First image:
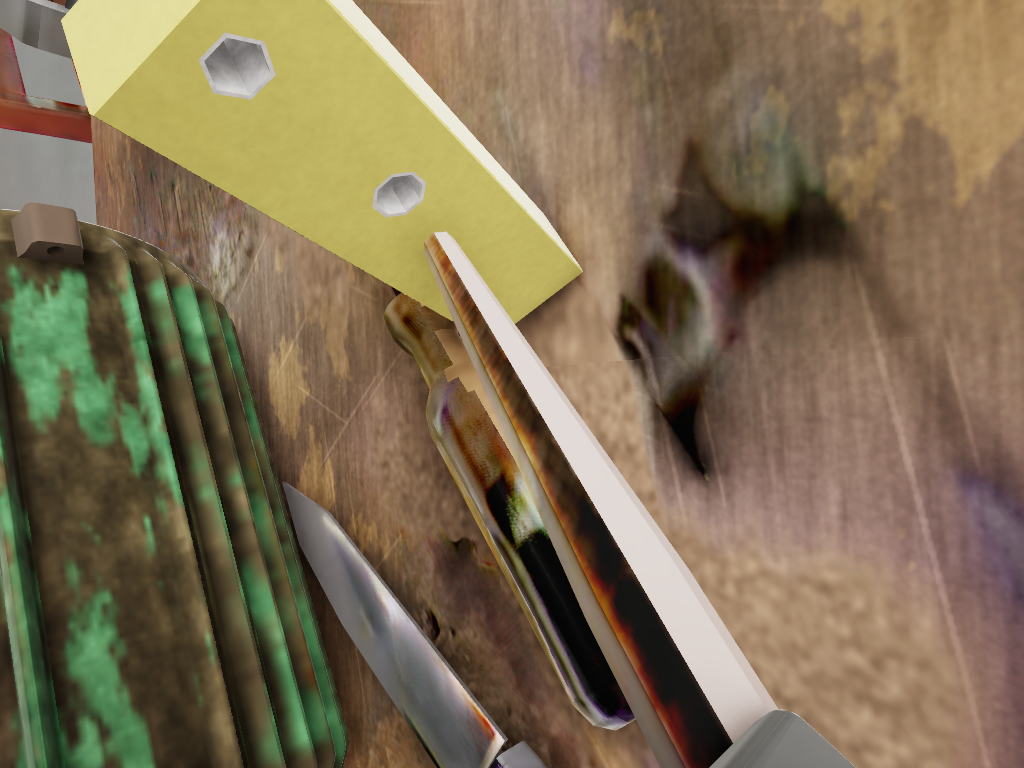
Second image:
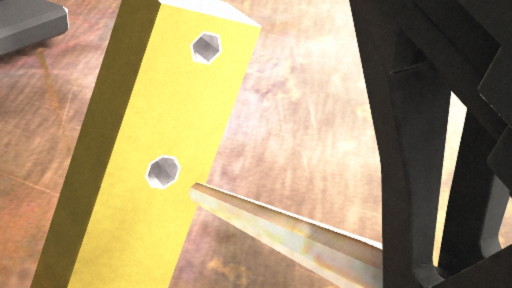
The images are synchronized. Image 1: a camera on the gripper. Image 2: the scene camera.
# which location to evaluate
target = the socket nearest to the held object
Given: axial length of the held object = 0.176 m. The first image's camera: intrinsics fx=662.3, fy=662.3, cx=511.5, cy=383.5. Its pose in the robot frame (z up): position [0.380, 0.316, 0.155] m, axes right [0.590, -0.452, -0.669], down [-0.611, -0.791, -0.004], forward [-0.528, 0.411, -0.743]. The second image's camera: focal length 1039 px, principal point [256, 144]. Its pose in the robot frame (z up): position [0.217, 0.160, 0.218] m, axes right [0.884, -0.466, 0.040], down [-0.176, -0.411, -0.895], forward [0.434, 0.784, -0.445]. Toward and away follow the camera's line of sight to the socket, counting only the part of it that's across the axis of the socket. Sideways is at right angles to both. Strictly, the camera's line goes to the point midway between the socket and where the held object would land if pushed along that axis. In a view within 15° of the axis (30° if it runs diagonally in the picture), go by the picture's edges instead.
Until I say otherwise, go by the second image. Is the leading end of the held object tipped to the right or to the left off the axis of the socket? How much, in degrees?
13° left
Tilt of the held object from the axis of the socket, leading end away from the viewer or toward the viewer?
away
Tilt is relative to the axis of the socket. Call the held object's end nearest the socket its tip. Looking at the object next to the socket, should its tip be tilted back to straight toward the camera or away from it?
Its tip should be tilted back toward the camera.
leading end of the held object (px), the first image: [438, 245]
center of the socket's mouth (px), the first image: [399, 195]
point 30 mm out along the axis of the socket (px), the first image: [465, 311]
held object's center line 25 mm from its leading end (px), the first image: [490, 336]
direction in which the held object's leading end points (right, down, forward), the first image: [-0.39, -0.69, 0.61]
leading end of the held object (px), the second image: [197, 192]
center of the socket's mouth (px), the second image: [163, 172]
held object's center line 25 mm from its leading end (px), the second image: [248, 215]
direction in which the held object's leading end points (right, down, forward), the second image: [-0.58, -0.20, 0.79]
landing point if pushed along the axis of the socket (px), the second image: [172, 165]
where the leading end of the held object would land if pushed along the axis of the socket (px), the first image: [401, 181]
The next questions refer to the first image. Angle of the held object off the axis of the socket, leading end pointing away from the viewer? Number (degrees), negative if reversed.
13
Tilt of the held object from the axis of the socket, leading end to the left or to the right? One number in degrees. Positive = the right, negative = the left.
0
